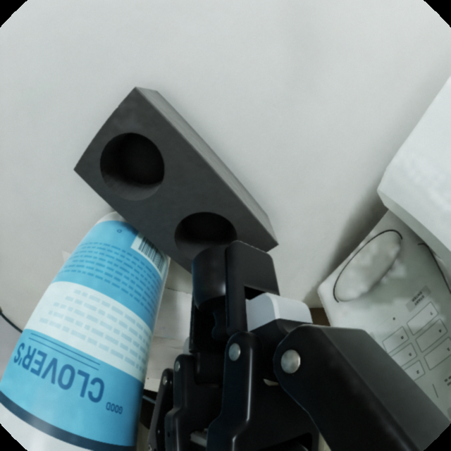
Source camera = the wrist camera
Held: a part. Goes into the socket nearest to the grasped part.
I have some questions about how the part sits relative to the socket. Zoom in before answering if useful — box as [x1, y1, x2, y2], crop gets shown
[160, 180, 300, 320]
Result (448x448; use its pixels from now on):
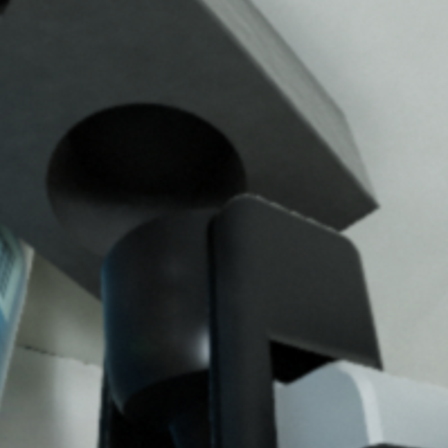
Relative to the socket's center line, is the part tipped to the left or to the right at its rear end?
Right
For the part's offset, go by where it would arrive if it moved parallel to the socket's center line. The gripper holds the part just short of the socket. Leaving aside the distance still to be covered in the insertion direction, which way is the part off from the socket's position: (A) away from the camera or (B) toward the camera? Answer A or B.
A
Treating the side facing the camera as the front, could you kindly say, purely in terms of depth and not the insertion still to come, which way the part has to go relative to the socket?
Toward the front
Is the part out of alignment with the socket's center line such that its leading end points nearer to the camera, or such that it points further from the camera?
Nearer
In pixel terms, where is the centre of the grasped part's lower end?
(195, 261)
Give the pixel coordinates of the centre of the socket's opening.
(146, 192)
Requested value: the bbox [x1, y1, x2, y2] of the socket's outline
[45, 103, 246, 266]
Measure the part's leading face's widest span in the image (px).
187 px
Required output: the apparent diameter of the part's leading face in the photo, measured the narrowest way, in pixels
101 px
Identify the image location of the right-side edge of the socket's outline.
(246, 195)
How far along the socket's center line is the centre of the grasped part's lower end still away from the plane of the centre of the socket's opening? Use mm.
14 mm
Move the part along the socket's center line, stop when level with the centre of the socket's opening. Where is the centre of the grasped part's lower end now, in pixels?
(194, 204)
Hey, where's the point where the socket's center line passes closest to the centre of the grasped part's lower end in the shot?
(141, 248)
